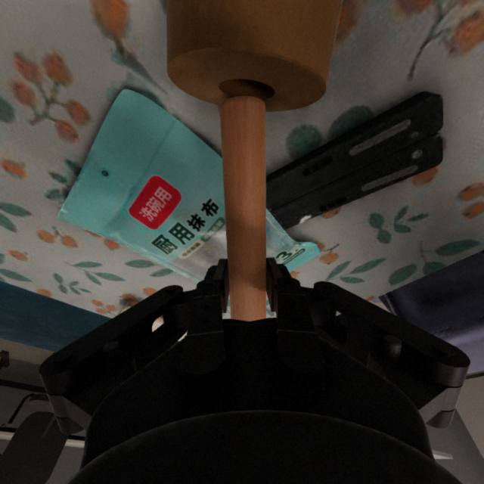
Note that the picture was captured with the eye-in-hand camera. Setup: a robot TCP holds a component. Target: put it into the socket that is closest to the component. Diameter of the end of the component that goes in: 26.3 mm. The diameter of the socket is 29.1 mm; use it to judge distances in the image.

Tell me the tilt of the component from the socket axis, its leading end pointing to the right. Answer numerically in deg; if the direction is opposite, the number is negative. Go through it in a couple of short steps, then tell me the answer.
Leading end at (242, 102)
50 mm back along its center line: (244, 192)
If it were straight, that would be at (234, 192)
The difference has a component of 10.3 px to the right
At about 1.57 px/mm, that's 10.3 / 1.57 = 6.6 mm
Its tail end leans asin(6.6 / 50) = 8° that way, so its leading end points to the left
Answer: -8
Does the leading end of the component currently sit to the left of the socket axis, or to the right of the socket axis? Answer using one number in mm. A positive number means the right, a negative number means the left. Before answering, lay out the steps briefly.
Leading end at (242, 102), socket at (246, 90)
Gap along the axis ≈ 2.9 mm
Pushed straight in, it lands at (242, 96)
Its miss has a component of 3.5 px to the left
Scale that way ≈ 1.86 px/mm
Offset = 3.5 / 1.86 = 1.9 mm
Answer: -1.9
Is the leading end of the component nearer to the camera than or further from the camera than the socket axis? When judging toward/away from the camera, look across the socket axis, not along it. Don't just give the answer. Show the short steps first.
Leading end at (242, 102), socket at (246, 90)
Gap along the axis ≈ 2.9 mm
Pushed straight in, it lands at (242, 96)
Its miss has a component of 6.3 px further from the camera
Scale that way ≈ 0.63 px/mm
Offset = 6.3 / 0.63 = 10.0 mm
Answer: Further
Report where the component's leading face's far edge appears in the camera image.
(242, 108)
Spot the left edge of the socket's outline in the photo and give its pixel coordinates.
(218, 87)
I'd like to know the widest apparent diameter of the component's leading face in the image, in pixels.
44
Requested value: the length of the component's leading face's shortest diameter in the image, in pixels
14
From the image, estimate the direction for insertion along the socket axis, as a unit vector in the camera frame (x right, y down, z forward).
[0.10, -0.94, -0.31]
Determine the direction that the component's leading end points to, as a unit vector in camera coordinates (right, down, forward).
[-0.03, -0.95, -0.30]
